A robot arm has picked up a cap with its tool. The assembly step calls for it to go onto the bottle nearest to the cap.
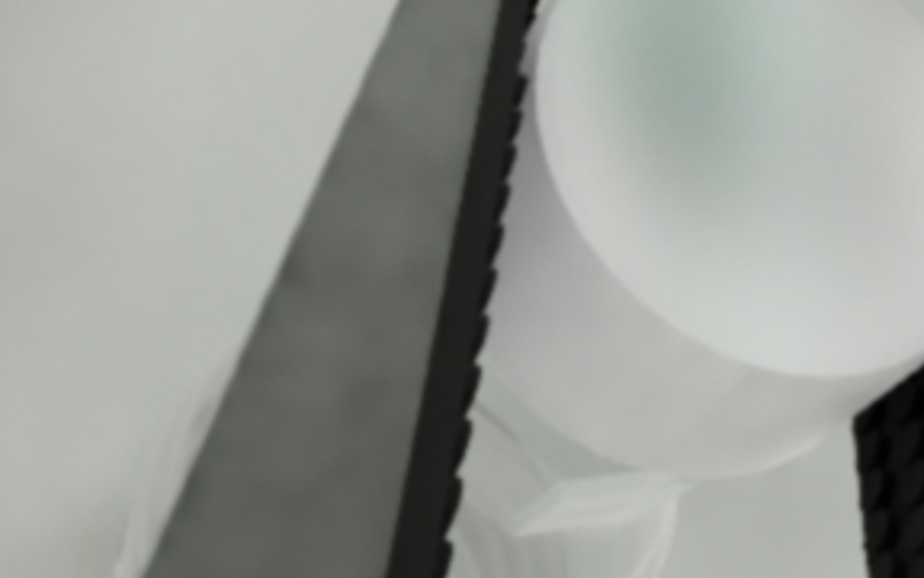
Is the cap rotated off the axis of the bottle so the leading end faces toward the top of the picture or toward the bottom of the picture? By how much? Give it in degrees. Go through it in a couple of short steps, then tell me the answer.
Leading end at (661, 263)
10 mm back along its center line: (721, 199)
If it were straight, that would be at (709, 216)
The difference has a component of 19.3 px toward the top of the picture
At about 14.18 px/mm, that's 19.3 / 14.18 = 1.4 mm
Its back end leans asin(1.4 / 10) = 8° that way, so its leading end points toward the bottom of the picture
Answer: 8 deg down
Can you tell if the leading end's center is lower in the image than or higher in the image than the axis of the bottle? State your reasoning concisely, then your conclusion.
Leading end at (661, 263), bottle at (601, 323)
Gap along the axis ≈ 11.0 mm
Pushed straight on, it lands at (615, 308)
Its miss has a component of 16.7 px toward the top of the picture
Scale that way ≈ 12.58 px/mm
Offset = 16.7 / 12.58 = 1.3 mm
Answer: higher
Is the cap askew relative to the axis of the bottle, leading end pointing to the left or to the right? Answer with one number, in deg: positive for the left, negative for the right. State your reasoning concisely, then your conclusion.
Leading end at (661, 263)
10 mm back along its center line: (721, 199)
If it were straight, that would be at (709, 216)
The difference has a component of 12.9 px to the right
At about 14.35 px/mm, that's 12.9 / 14.35 = 0.9 mm
Its back end leans asin(0.9 / 10) = 5° that way, so its leading end points to the left
Answer: +5
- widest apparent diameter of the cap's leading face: 464 px
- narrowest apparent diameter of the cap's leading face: 376 px
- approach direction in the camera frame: [-0.33, 0.31, 0.89]
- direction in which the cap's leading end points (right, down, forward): [-0.41, 0.42, 0.81]
